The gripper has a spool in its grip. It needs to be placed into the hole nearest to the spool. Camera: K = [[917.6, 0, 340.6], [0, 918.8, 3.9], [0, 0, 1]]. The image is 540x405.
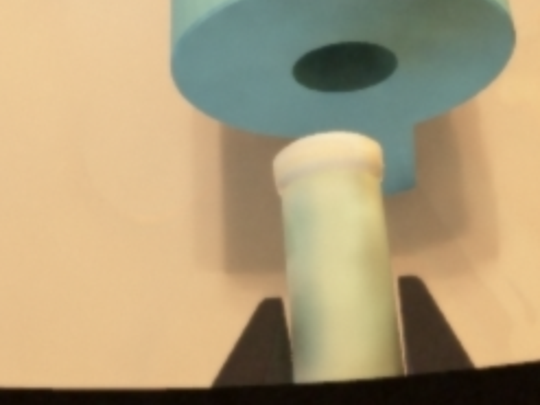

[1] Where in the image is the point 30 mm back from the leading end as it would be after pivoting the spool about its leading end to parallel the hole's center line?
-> (343, 339)
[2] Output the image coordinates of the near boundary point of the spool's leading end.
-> (324, 130)
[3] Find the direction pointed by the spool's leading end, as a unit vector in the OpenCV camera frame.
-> [-0.10, -0.84, 0.54]
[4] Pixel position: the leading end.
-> (327, 152)
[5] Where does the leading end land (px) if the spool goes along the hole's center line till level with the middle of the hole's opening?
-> (319, 65)
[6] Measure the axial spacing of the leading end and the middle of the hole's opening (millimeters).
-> 17 mm
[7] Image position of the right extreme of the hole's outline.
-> (398, 63)
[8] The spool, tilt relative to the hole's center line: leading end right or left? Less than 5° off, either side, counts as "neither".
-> neither
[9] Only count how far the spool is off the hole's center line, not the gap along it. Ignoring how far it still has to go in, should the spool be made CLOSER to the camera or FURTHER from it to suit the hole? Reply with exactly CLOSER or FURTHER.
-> FURTHER
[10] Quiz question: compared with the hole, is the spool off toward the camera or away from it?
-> Toward it
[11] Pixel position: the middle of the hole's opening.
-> (345, 68)
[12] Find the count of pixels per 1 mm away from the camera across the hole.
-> 2.6
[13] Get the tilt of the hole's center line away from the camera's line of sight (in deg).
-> 62°
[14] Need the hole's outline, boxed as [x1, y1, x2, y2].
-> [291, 41, 397, 92]
